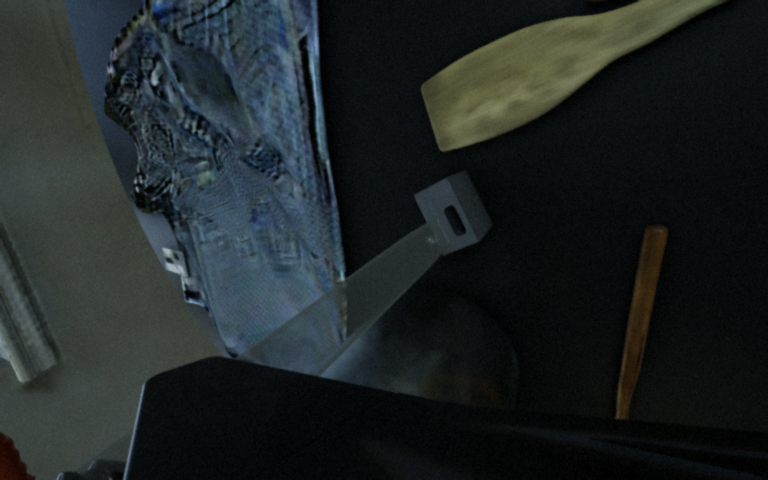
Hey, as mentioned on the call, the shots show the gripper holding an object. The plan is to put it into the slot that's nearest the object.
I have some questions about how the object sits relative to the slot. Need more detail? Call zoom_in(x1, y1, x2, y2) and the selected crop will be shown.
zoom_in(390, 190, 500, 300)
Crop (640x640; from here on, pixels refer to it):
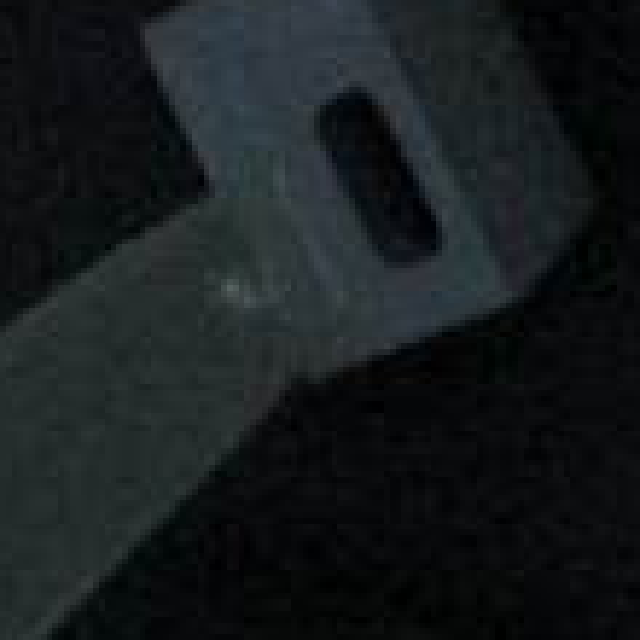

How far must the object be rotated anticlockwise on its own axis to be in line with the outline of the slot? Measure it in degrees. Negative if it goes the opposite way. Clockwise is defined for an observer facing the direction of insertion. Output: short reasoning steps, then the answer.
Across its leading end, its midline runs from (259, 167) to (334, 327)
Matched to the slot, that would run from (257, 167) to (336, 326)
So it's rolled about 1° clockwise
Final answer: 1

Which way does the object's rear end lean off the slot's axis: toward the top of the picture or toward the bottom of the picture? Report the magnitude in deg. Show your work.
Leading end at (297, 247)
50 mm back along its center line: (126, 382)
If it were straight, that would be at (85, 413)
The difference has a component of 38.0 px toward the top of the picture
At about 12.07 px/mm, that's 38.0 / 12.07 = 3.1 mm
Its rear end leans asin(3.1 / 50) = 4° that way, so its leading end points toward the bottom of the picture
Final answer: 4° up

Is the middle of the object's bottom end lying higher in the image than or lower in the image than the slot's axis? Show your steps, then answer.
Leading end at (297, 247), slot at (377, 180)
Gap along the axis ≈ 19.2 mm
Pushed straight in, it lands at (355, 201)
Its miss has a component of 23.1 px toward the bottom of the picture
Scale that way ≈ 9.03 px/mm
Offset = 23.1 / 9.03 = 2.6 mm
Final answer: Lower

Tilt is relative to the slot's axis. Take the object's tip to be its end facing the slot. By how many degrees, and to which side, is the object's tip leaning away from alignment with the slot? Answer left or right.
4 degrees, left

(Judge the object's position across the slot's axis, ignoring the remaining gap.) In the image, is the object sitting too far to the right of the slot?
No

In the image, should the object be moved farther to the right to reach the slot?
Yes
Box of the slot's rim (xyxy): [315, 90, 441, 268]
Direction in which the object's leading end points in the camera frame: [0.41, -0.23, 0.88]
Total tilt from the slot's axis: 5°
